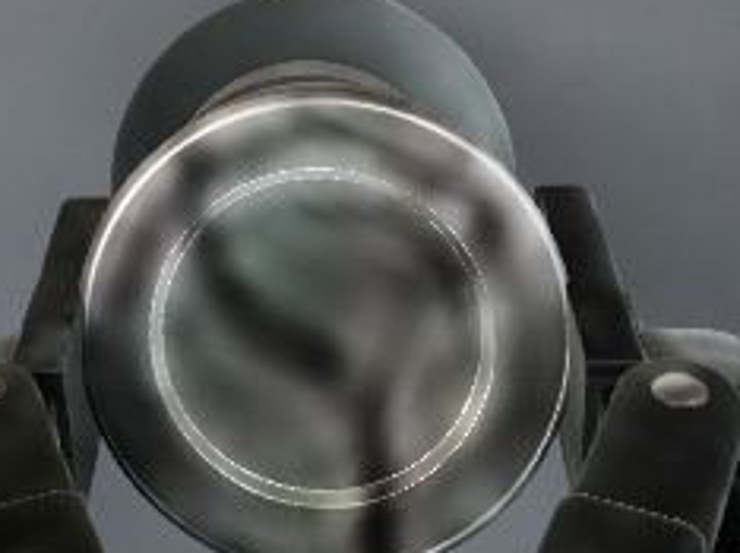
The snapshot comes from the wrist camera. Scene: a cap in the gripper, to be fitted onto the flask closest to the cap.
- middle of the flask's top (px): [306, 238]
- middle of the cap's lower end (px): [320, 300]
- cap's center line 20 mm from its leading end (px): [318, 332]
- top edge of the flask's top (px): [308, 73]
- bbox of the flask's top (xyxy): [143, 75, 474, 399]
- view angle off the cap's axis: 11°
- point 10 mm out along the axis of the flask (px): [305, 252]
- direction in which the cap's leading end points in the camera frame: [0.15, -0.04, 0.99]
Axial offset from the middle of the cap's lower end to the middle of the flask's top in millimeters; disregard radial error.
Hard to tell when looking along the axis: roughly 18 to 41 mm. A look from the side would help.
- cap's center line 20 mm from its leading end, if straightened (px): [319, 341]
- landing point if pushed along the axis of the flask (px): [321, 255]
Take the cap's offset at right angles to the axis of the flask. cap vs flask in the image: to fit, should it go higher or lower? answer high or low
high
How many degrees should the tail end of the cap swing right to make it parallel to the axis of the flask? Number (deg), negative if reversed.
0
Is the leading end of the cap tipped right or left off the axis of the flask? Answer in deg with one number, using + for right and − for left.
0
